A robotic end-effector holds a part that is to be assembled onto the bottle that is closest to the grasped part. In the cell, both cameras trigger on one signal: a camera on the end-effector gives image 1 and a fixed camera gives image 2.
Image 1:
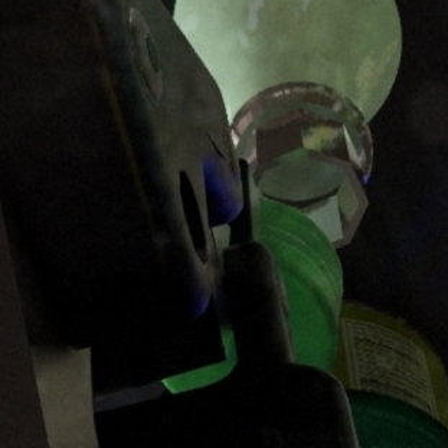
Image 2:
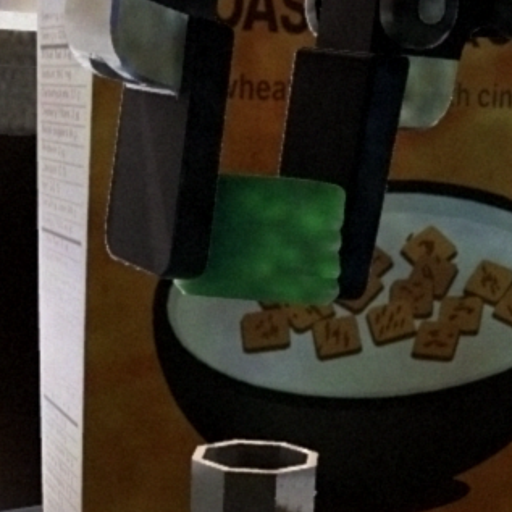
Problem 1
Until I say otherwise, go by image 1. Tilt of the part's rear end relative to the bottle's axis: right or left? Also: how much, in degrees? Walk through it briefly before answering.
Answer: Leading end at [251, 274]
10 mm back along its center line: [245, 309]
If it were straight, that would be at [252, 314]
The difference has a component of 7.4 px left
At about 7.42 px/mm, that's 7.4 / 7.42 = 1.0 mm
Its rear end leans asin(1.0 / 10) = 6° that way, so its leading end points right
So: Left, 6°

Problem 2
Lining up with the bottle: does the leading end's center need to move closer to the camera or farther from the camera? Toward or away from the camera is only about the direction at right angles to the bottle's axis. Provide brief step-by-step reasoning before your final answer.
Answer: Image 1: leading end at [251, 274], bottle at [304, 204]
Image 2: leading end at [255, 299], bottle at [255, 456]
Let g be the gap along the axis, d the offset away from image 1's camera, and s the offset to the right in image 1
s ≈ -8.6 mm
In image 1 it looks 9.0 mm out along the axis: 0.49 g + 0.87 d + 0.04 s = 9.0
In image 2 it looks 24.5 mm out along the axis: 0.97 g - 0.09 d - 0.23 s = 24.5
Solving: g = 23.0 mm, d = -2.2 mm
So: Farther

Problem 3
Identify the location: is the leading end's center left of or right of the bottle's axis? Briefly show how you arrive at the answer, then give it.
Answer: Leading end at [251, 274], bottle at [304, 204]
Gap along the axis ≈ 23.0 mm
Pushed straight on, it lands at [249, 196]
Its miss has a component of 53.8 px left
Scale that way ≈ 6.27 px/mm
Offset = 53.8 / 6.27 = 8.6 mm
So: Left

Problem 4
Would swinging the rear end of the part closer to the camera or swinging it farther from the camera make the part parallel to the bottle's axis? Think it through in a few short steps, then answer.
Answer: If it were straight, the part would be seen about 32° from end-on
It's seen about 28° from end-on
Its rear end leans 32 - 28 = 4° closer to the camera, so its leading end points farther from the camera
So: Farther
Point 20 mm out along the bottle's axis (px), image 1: [311, 272]
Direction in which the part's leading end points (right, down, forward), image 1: [0.08, -0.34, 0.94]
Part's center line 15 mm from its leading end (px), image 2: [262, 201]
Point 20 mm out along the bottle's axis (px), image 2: [260, 328]
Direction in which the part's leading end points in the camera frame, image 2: [-0.08, 0.97, 0.21]
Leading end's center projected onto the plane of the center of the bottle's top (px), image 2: [249, 442]
